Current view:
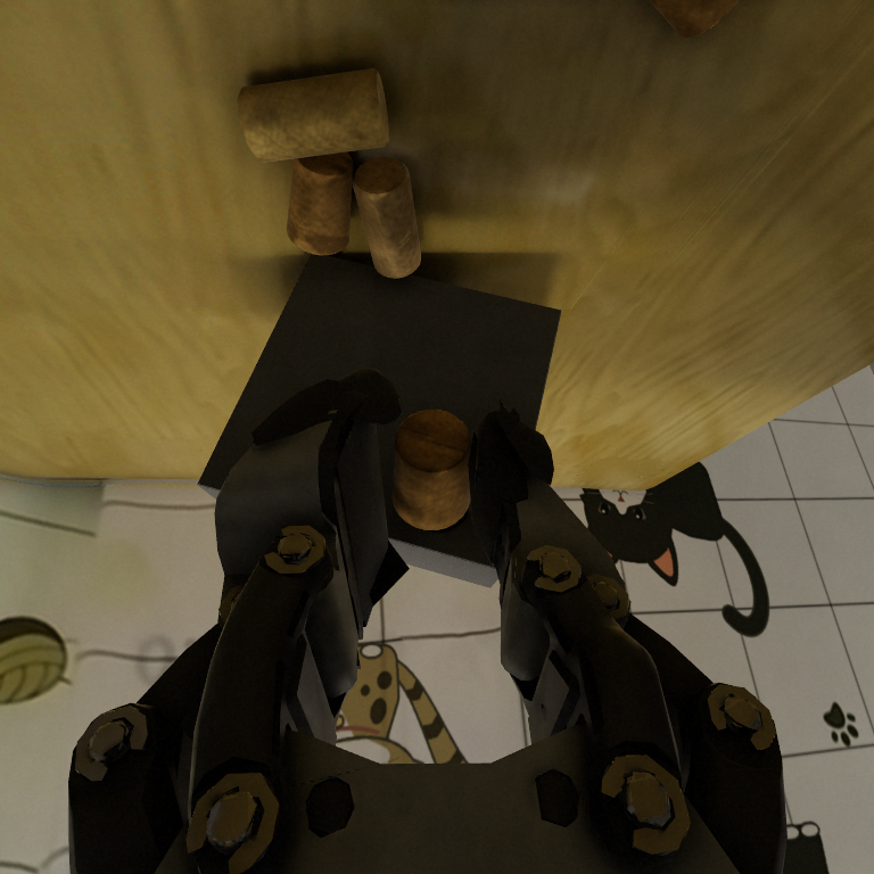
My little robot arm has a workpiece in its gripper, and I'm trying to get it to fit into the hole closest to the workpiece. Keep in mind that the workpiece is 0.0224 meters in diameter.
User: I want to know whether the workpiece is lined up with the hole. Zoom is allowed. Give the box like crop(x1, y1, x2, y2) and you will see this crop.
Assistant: crop(310, 390, 530, 610)
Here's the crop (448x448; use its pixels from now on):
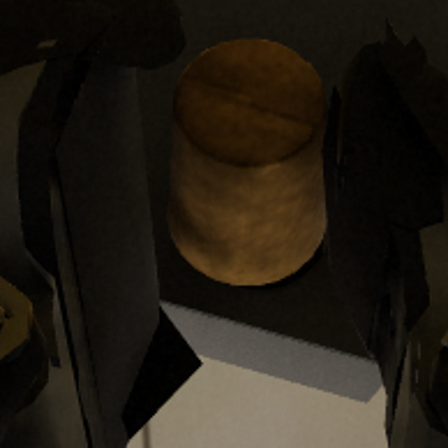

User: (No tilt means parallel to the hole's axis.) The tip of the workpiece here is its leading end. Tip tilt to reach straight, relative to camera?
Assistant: 7° away from the camera.

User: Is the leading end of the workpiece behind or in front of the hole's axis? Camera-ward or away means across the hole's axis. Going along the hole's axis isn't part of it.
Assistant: In front

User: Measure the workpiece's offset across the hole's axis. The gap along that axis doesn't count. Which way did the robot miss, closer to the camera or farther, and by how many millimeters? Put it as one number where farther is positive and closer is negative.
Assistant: -5.9 mm

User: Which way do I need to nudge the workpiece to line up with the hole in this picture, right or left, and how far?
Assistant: Right, 1.9 mm

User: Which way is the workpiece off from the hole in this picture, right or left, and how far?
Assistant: Left, 1.9 mm

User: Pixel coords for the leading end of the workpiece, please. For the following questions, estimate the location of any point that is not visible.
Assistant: (247, 211)

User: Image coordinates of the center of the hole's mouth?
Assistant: (259, 218)

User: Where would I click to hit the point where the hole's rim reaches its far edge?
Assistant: (262, 150)

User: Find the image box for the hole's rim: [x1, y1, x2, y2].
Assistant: [187, 150, 331, 289]

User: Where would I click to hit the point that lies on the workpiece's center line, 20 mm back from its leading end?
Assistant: (249, 142)

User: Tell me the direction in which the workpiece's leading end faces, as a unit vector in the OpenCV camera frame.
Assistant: [-0.02, 0.52, 0.85]

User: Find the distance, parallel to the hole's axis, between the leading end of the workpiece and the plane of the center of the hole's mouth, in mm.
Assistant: 22.0 mm

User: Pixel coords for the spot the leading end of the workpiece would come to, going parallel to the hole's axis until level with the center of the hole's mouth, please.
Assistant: (246, 252)

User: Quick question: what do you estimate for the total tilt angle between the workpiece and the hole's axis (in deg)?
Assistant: 7 degrees
